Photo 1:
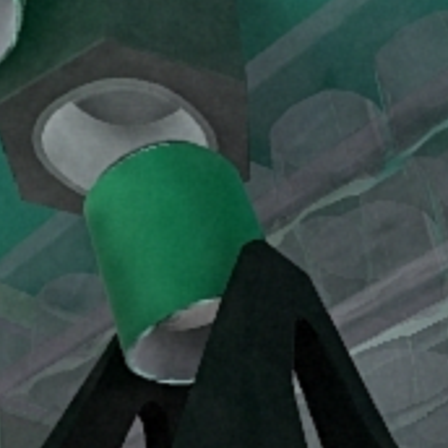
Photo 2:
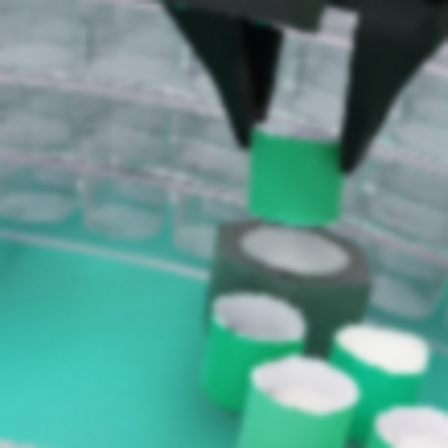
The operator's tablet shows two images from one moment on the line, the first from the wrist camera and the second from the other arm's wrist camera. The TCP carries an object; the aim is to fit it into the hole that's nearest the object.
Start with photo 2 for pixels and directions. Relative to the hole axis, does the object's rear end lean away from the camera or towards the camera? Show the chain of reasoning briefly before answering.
If it were straight, the object would be seen about 64° from end-on
It's seen about 77° from end-on
Its rear end leans 77 - 64 = 13° away from the camera, so its leading end points towards the camera
Answer: away

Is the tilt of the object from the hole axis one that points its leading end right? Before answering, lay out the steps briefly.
Leading end at x=292, y=224
20 mm back along its center line: x=297, y=172
If it were straight, that would be at x=302, y=177
The difference has a component of 6.2 px left
At about 3.29 px/mm, that's 6.2 / 3.29 = 1.9 mm
Its rear end leans asin(1.9 / 20) = 5° that way, so its leading end points right
Answer: yes

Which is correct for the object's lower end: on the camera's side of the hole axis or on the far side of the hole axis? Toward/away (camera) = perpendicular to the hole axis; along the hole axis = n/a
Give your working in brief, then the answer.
Photo 2: leading end at x=292, y=224, hole at x=295, y=250
Photo 1: leading end at x=158, y=180, hole at x=125, y=147
Let g be the gap along the axis, d the offset away from photo 2's camera, and s the offset to the right in photo 2
s ≈ -2.5 mm
In photo 2 it looks 9.4 mm out along the axis: 0.89 g + 0.45 d = 9.4
In photo 1 it looks 6.2 mm across the axis (right is positive): 0.86 d - 0.52 s = 6.2
Solving: g = 7.7 mm, d = 5.7 mm
Answer: far side

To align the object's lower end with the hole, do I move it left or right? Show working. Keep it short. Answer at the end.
Leading end at x=292, y=224, hole at x=295, y=250
Gap along the axis ≈ 7.7 mm
Pushed straight in, it lands at x=289, y=241
Its miss has a component of 7.9 px left
Scale that way ≈ 3.16 px/mm
Offset = 7.9 / 3.16 = 2.5 mm
Answer: right
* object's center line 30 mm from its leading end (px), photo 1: x=204, y=314
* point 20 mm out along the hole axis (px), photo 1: x=125, y=229
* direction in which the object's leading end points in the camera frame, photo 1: [-0.33, -0.76, 0.56]
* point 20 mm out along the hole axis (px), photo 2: x=305, y=203
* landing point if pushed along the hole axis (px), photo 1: x=157, y=150
